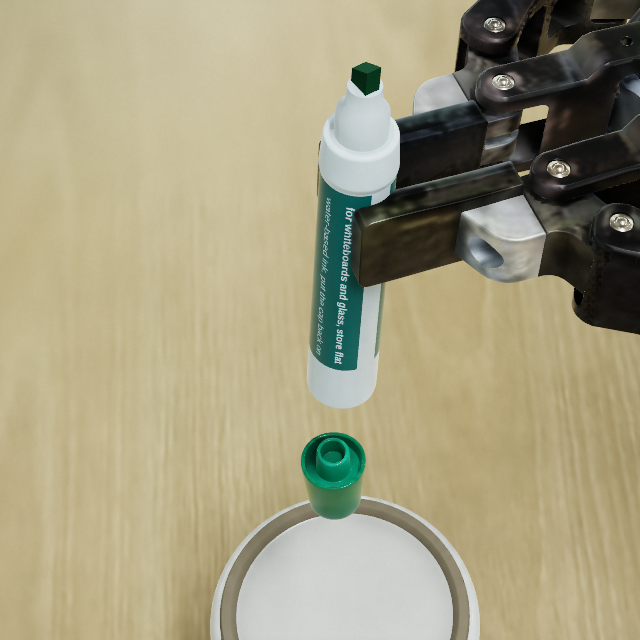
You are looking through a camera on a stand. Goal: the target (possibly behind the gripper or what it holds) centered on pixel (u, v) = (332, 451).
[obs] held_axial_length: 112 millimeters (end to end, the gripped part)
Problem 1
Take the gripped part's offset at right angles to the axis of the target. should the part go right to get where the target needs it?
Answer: no
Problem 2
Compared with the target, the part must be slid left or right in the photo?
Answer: Left
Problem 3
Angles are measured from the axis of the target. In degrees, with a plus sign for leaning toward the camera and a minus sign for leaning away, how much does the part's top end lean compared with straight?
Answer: -1.7°
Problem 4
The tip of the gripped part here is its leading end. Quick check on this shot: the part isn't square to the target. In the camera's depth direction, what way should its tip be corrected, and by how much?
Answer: Away from the camera, 1.7°
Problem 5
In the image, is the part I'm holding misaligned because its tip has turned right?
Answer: No
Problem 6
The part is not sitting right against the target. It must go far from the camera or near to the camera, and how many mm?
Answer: Near to the camera, by 1.1 mm.
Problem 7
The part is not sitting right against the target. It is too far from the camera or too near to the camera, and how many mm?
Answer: Too far from the camera, by 1.1 mm.
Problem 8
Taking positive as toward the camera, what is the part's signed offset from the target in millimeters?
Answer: -1.1 mm
